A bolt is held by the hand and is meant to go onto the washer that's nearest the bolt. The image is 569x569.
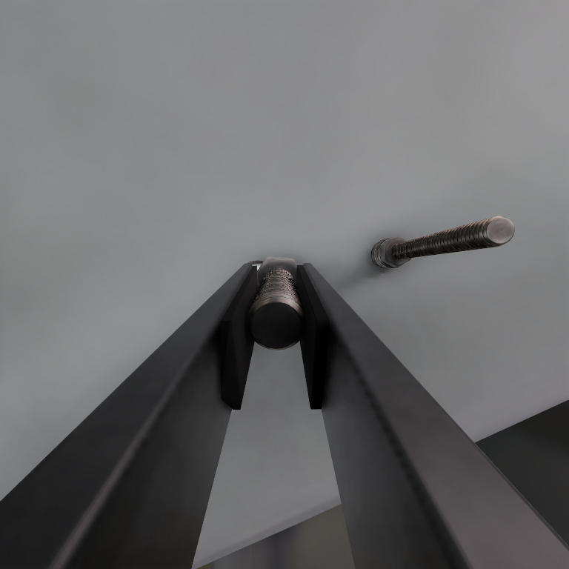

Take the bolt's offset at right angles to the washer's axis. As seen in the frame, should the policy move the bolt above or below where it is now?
Below
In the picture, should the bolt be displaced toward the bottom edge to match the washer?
Yes
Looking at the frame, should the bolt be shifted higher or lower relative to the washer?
Lower
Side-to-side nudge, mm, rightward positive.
-14.6 mm
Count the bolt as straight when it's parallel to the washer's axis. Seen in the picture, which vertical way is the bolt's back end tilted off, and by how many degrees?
Down, 10°
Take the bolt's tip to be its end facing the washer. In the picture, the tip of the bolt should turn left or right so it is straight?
right
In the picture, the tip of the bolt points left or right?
left
